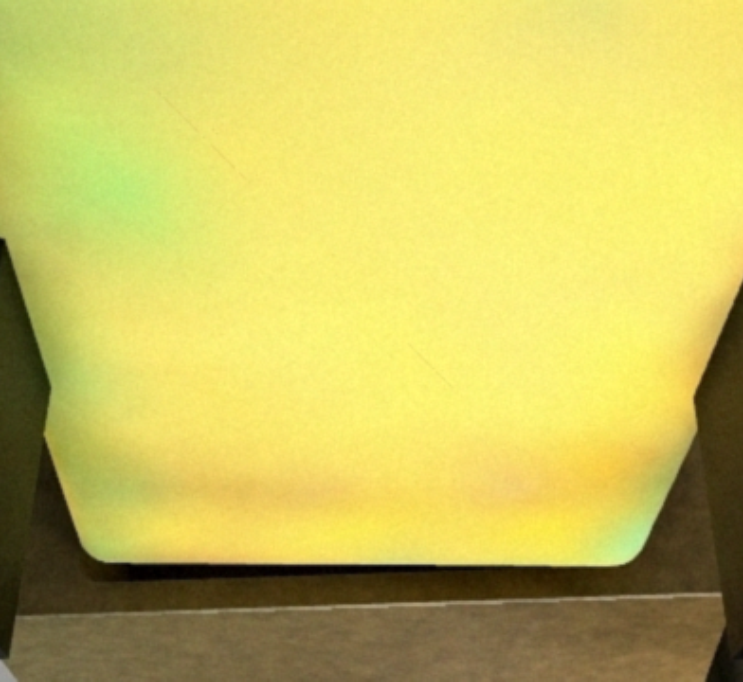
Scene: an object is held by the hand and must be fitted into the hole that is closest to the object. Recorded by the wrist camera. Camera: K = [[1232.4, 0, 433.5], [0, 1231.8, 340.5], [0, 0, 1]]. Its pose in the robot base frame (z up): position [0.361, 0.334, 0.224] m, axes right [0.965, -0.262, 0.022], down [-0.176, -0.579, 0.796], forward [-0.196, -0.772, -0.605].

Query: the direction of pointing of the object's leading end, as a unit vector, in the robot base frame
[-0.34, -0.94, -0.01]
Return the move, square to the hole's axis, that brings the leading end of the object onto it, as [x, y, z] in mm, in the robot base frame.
[-2.1, 0.5, -3.1]
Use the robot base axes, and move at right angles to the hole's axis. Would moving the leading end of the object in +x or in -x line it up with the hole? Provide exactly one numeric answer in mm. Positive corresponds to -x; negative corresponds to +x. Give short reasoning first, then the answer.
Move right ≈ -1.6 mm, along [0.96, -0.23, -0.16]
Move away from the camera ≈ 3.4 mm, along [-0.16, 0.04, -0.99]
x: -1.6 × 0.96 + 3.4 × -0.16 = -2.1 mm
Answer: +2.1
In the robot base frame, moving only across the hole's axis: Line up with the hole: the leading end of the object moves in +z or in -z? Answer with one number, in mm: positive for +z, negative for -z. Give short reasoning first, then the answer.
Move right ≈ -1.6 mm, along [0.96, -0.23, -0.16]
Move away from the camera ≈ 3.4 mm, along [-0.16, 0.04, -0.99]
z: -1.6 × -0.16 + 3.4 × -0.99 = -3.1 mm
Answer: -3.1
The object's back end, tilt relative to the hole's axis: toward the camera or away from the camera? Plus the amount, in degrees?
Toward, 2°
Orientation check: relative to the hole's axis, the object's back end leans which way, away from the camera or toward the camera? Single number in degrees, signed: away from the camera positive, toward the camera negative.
-2
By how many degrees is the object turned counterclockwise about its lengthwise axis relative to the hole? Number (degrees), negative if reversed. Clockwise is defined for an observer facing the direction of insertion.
+1
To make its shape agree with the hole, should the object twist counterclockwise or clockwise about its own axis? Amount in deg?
Clockwise, 1°
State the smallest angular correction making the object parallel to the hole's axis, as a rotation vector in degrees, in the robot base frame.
[-1, 0, 6]
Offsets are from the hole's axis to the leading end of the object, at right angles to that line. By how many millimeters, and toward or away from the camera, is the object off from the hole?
3.4 mm toward the camera.
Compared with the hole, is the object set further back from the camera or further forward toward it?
Further forward
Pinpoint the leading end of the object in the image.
[364, 530]
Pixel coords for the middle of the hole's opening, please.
[351, 528]
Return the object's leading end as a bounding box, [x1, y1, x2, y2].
[89, 489, 628, 572]
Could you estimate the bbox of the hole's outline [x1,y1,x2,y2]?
[75, 475, 627, 583]
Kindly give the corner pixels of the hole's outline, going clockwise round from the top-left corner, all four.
[90, 493], [615, 475], [627, 564], [75, 583]
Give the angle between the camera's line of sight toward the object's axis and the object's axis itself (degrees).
28°
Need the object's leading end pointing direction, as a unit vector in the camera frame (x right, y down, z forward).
[-0.08, 0.60, 0.80]
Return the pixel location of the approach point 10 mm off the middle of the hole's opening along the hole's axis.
[344, 490]
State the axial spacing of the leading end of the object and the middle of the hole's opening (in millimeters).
4.8 mm
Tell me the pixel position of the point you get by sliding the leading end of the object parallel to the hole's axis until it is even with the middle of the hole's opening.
[367, 548]
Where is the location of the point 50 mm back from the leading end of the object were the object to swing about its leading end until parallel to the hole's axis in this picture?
[324, 282]
